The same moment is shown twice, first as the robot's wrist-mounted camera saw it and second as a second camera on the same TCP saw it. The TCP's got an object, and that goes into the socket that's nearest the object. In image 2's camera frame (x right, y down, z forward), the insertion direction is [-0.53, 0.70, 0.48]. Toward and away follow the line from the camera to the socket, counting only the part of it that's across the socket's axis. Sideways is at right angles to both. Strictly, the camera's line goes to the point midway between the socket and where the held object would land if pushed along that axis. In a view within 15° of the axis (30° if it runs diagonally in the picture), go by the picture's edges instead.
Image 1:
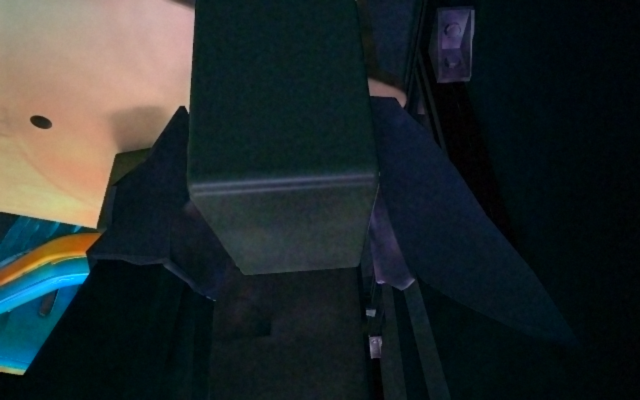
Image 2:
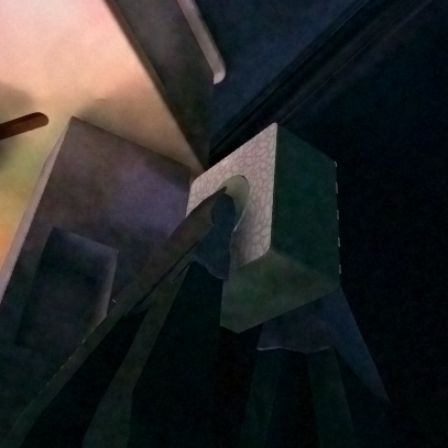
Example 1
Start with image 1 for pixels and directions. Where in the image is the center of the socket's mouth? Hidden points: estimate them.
x=232, y=269
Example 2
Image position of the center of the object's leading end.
x=296, y=182
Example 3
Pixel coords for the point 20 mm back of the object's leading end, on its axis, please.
x=288, y=126
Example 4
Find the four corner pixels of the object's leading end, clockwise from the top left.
x=243, y=108, x=340, y=102, x=358, y=268, x=243, y=277
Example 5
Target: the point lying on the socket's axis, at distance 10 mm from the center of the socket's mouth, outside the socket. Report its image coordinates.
x=219, y=253
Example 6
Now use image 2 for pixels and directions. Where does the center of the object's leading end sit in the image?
x=212, y=253
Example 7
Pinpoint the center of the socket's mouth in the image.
x=71, y=291
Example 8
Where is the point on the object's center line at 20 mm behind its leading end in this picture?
x=260, y=226
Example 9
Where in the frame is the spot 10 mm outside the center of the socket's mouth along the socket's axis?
x=85, y=273
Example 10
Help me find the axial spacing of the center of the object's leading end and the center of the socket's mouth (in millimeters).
36.7
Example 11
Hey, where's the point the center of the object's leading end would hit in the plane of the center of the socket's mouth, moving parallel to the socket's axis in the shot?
x=152, y=319
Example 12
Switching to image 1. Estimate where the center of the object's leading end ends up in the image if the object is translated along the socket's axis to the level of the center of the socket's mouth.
x=325, y=259
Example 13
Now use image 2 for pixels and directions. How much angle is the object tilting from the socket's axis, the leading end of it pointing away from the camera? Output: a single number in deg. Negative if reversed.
5
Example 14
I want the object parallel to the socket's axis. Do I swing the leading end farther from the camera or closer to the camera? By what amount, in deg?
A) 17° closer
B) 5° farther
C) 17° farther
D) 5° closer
D
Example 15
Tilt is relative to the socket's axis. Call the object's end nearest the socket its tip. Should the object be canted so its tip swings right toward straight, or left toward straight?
Right
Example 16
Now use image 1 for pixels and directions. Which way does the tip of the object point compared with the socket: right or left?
Left
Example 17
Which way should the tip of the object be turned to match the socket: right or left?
Right
